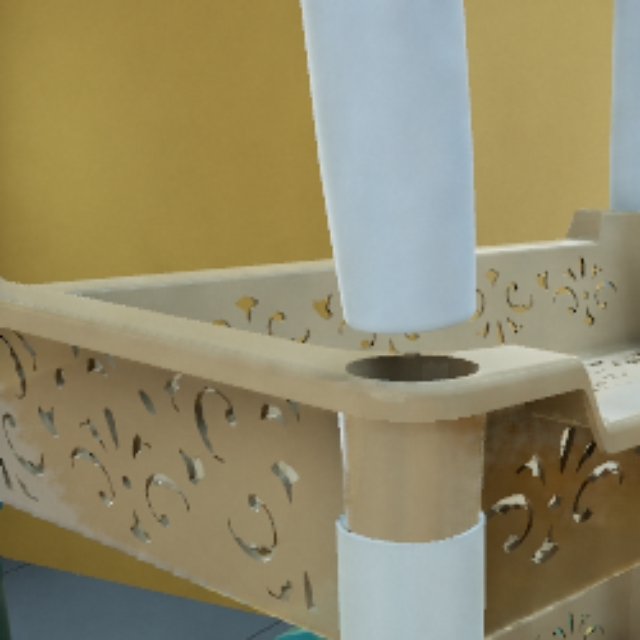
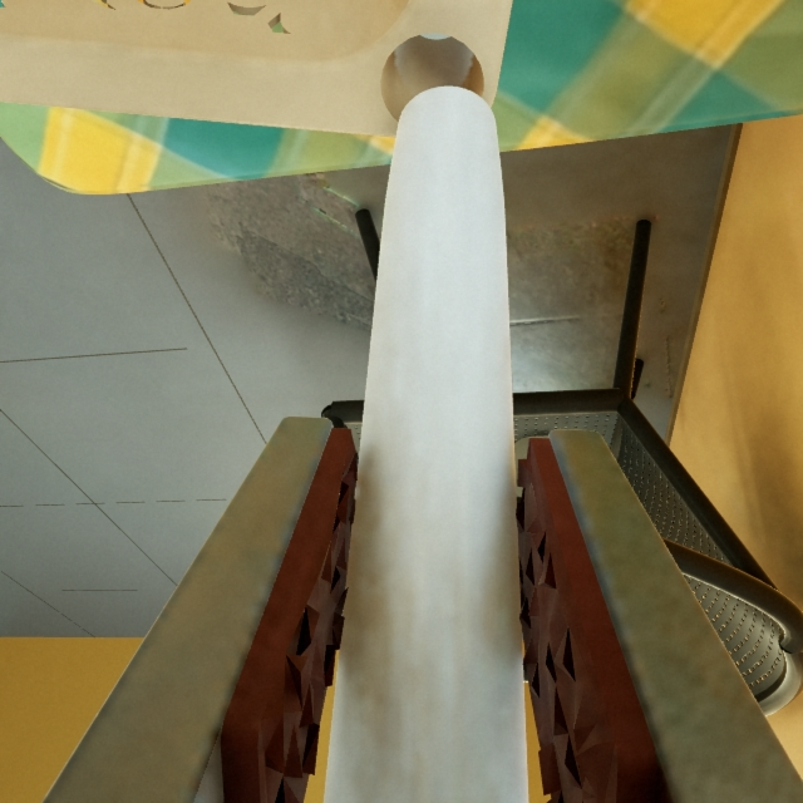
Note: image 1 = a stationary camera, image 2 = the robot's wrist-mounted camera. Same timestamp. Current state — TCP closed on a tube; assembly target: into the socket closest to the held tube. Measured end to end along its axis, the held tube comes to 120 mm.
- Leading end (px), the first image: (411, 317)
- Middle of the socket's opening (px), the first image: (413, 368)
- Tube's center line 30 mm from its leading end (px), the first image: (387, 53)
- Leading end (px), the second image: (446, 128)
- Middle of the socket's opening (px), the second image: (432, 86)
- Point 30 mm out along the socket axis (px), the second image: (423, 201)
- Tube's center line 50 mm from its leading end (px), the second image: (438, 403)
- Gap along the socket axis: 7.0 mm
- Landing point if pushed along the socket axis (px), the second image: (447, 105)
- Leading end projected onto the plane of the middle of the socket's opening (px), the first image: (411, 375)

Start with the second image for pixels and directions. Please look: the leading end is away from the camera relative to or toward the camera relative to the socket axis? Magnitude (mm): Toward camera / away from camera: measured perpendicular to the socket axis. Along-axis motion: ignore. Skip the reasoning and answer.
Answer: Away, 3.0 mm

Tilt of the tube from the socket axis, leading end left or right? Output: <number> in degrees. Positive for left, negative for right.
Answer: 0.6

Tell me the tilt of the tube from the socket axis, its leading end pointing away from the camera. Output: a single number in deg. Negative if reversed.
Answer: -6.6

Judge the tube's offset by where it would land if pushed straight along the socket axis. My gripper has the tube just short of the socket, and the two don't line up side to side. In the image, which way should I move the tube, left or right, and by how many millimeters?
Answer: Left, 2.7 mm

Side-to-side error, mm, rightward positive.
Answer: 2.7 mm

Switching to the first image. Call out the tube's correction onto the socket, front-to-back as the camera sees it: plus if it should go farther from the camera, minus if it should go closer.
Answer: +4.1 mm

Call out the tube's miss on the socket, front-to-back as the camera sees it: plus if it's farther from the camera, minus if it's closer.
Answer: -4.1 mm
